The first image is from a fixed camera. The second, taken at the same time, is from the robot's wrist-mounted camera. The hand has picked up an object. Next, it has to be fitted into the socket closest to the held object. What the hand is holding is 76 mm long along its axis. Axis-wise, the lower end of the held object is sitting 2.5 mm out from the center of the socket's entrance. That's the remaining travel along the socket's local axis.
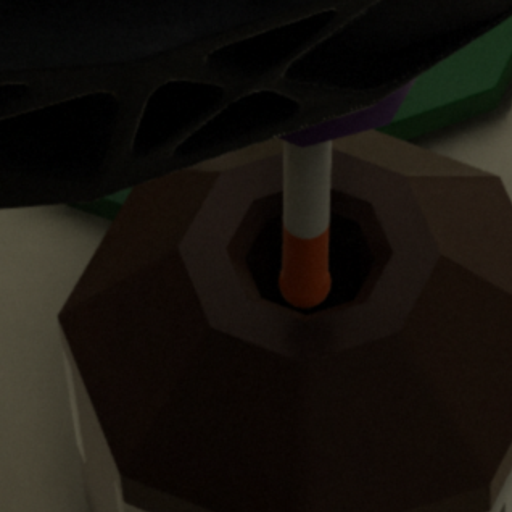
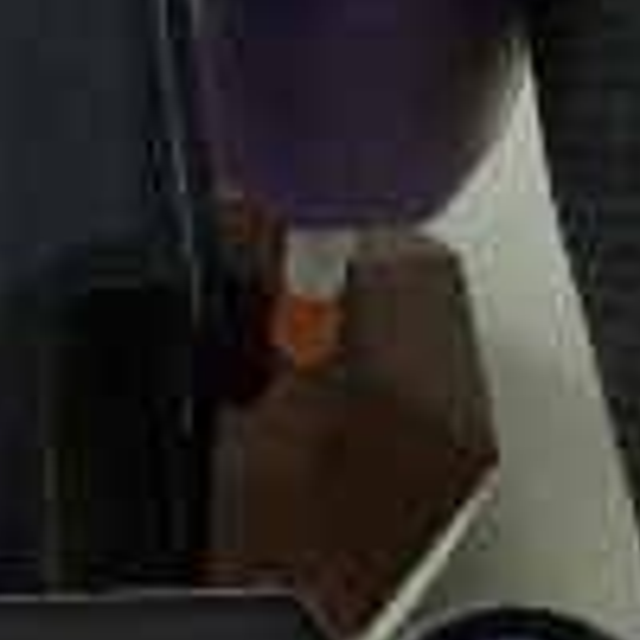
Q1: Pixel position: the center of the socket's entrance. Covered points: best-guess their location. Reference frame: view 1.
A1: (309, 250)
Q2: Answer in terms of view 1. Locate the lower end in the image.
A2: (304, 296)
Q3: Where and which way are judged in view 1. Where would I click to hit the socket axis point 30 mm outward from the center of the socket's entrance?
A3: (297, 53)
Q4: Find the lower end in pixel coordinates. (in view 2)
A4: (302, 343)
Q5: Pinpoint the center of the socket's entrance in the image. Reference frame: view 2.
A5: (217, 332)
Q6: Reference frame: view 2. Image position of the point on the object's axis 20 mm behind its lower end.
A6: (323, 219)
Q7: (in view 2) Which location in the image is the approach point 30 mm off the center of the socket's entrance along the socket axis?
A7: (231, 154)
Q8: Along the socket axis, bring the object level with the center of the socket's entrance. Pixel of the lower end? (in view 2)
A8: (300, 355)
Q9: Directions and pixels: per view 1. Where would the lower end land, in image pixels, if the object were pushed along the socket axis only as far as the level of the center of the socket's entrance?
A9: (305, 311)
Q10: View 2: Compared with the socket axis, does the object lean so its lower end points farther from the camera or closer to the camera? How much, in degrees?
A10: 3 degrees closer
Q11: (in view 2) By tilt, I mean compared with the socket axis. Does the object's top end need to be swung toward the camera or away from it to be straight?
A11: The top end needs to be swung toward the camera.
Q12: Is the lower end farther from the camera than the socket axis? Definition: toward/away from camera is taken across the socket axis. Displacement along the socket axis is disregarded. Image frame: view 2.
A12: no
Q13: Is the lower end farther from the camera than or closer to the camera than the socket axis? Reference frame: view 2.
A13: closer
